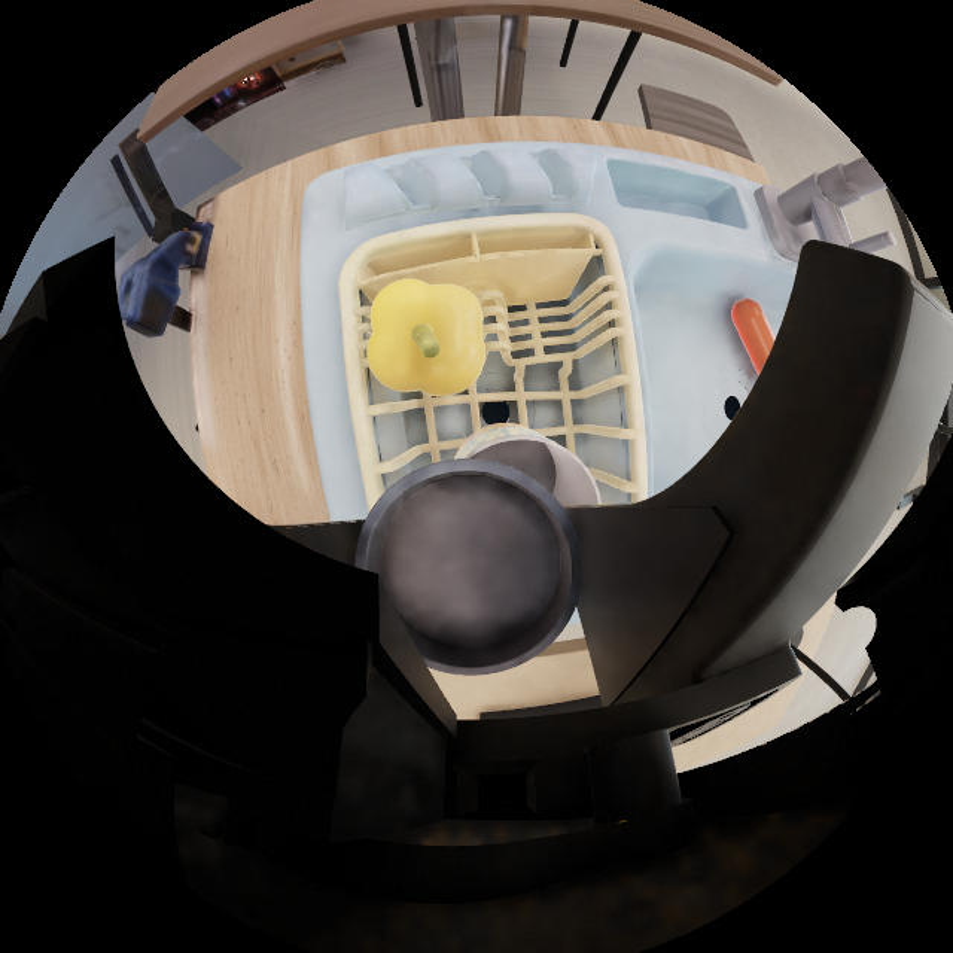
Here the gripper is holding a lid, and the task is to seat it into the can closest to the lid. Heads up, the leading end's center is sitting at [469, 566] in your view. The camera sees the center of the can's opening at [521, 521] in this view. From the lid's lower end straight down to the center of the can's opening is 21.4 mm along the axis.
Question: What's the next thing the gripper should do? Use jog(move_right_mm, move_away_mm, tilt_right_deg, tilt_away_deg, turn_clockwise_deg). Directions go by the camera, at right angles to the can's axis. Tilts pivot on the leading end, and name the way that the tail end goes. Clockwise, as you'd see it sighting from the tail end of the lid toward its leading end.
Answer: jog(19.4, -4.7, 1, 11, 0)

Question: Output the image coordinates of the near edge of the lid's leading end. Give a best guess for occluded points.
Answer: [455, 472]

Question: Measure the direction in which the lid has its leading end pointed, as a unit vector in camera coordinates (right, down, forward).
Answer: [0.04, -0.02, 1.00]

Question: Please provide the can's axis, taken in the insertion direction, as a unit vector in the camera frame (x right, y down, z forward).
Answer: [0.00, -0.21, 0.98]

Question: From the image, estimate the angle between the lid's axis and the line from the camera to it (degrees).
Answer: 17°

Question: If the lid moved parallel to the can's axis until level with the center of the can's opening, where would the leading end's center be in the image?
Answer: [470, 540]
